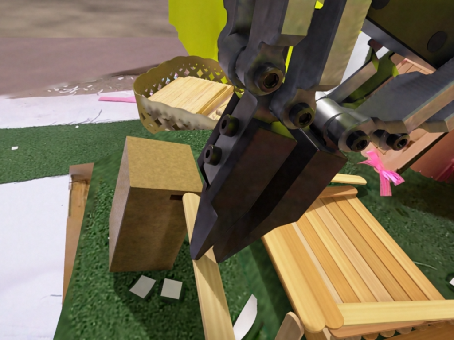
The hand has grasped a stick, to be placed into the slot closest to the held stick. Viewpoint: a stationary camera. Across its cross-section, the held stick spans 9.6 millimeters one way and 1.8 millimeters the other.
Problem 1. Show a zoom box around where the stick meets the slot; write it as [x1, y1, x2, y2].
[160, 150, 260, 250]
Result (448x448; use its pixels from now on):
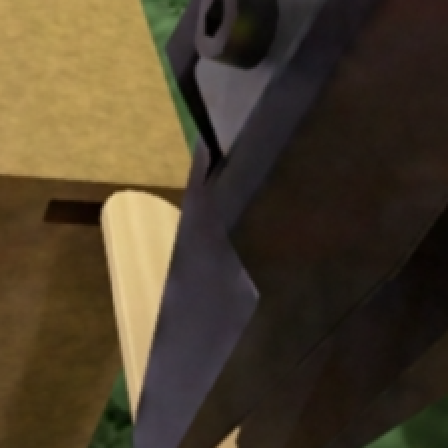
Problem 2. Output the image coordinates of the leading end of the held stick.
x=142, y=198
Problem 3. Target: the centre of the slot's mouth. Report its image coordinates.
x=97, y=214
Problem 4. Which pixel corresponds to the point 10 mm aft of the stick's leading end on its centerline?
x=155, y=266
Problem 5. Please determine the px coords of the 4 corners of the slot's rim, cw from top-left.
x=49, y=198, x=153, y=205, x=143, y=228, x=41, y=222
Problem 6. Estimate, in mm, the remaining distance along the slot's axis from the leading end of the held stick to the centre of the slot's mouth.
2 mm
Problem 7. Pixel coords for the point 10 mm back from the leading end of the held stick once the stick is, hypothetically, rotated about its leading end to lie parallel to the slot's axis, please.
x=161, y=269
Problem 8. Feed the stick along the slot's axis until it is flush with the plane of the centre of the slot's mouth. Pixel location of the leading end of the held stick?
x=138, y=185
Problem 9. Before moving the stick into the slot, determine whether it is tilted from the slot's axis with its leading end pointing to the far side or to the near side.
Far side
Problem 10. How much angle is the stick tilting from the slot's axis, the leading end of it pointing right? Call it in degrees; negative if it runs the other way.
3
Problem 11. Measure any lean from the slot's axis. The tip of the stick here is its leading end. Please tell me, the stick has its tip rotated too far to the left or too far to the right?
Too far to the right.
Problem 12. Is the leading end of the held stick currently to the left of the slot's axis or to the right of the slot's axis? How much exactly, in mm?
Right, 5 mm
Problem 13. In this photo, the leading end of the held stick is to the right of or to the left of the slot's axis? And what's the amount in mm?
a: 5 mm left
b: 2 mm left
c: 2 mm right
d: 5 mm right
d
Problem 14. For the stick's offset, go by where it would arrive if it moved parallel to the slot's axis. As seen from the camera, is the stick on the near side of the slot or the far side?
near
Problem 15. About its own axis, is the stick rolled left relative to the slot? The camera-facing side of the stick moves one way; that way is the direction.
No
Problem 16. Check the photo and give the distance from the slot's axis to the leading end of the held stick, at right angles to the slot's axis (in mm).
5 mm
